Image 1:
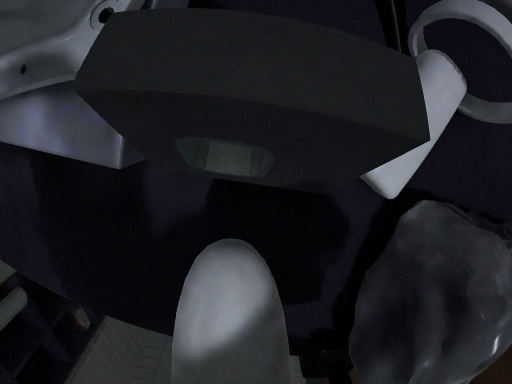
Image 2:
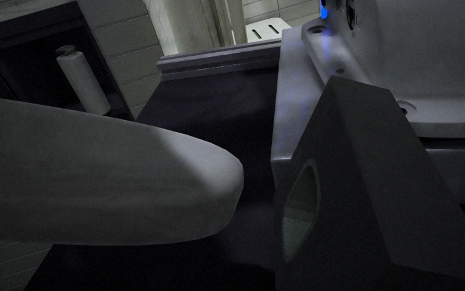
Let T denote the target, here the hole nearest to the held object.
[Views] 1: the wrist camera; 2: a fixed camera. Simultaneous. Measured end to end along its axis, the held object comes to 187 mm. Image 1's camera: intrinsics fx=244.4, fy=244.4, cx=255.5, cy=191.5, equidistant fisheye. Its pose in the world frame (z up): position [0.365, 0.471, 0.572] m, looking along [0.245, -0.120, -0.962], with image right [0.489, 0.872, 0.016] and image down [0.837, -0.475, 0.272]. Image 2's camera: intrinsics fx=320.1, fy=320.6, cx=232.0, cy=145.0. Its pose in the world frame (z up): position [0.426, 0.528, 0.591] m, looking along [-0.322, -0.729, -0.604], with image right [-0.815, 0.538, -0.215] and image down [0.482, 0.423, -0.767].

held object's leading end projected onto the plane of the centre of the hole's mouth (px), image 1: [243, 156]
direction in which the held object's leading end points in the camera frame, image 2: [0.98, 0.14, 0.17]
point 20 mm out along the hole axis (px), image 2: [253, 200]
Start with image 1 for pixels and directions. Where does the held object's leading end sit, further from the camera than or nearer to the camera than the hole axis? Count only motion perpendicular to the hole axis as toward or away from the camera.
nearer
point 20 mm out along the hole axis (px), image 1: [216, 213]
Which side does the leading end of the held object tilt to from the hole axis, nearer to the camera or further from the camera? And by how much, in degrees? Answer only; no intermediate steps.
0°
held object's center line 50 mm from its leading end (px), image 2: [104, 179]
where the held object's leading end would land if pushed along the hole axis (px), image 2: [307, 210]
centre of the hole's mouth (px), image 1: [224, 161]
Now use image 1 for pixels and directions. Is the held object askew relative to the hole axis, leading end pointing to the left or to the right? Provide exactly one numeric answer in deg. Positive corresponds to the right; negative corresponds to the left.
-7
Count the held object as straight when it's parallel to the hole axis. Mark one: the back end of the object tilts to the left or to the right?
right
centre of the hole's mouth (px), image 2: [298, 210]
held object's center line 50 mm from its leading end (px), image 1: [231, 372]
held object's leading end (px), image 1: [230, 239]
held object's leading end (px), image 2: [238, 195]
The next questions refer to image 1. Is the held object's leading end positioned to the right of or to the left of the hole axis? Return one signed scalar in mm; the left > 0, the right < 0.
-6.2
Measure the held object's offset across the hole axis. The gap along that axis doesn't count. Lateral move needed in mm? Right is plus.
-6.2 mm
